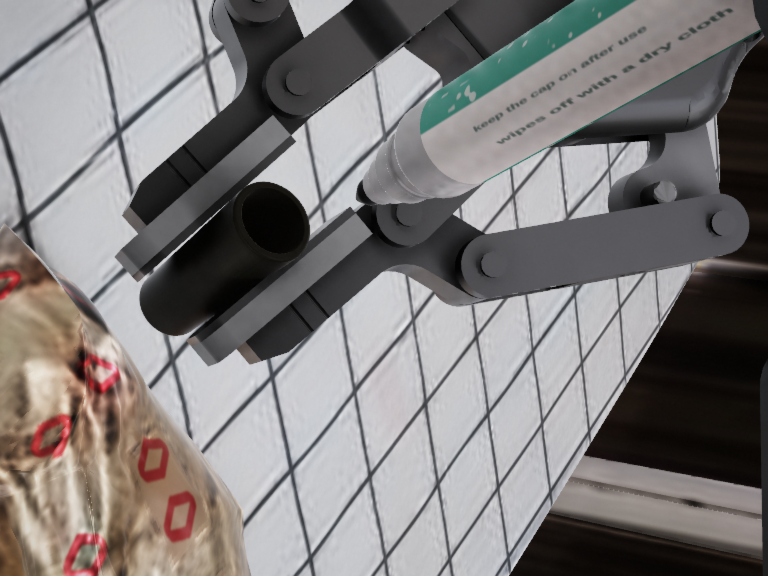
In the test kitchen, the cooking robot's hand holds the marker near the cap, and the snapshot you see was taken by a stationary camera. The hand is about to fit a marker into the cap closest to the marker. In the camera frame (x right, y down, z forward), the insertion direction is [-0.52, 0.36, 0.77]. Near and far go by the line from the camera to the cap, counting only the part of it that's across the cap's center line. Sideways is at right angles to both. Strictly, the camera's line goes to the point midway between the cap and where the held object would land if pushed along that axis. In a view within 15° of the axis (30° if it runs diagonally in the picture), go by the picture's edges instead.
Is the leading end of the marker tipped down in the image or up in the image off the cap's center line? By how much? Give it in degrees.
Up, 3°
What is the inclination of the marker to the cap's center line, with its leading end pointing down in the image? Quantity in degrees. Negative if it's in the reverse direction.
-3
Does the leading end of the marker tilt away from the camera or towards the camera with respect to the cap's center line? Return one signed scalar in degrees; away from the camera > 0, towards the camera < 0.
10
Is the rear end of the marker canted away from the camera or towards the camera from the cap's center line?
Towards
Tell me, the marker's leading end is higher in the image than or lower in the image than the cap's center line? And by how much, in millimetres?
Lower, 6.3 mm
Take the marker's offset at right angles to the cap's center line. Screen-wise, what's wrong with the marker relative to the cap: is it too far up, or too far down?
It's too far down on the screen.
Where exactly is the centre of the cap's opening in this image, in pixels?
(273, 220)
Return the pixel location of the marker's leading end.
(359, 198)
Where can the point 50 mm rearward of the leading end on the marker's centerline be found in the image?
(508, 108)
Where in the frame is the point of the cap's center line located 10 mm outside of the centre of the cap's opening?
(300, 198)
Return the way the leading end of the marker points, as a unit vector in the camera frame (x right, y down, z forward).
[-0.45, 0.23, 0.86]
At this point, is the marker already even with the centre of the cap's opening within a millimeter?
No
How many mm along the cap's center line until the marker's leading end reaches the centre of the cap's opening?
27.1 mm
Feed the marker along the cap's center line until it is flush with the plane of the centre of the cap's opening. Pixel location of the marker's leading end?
(282, 257)
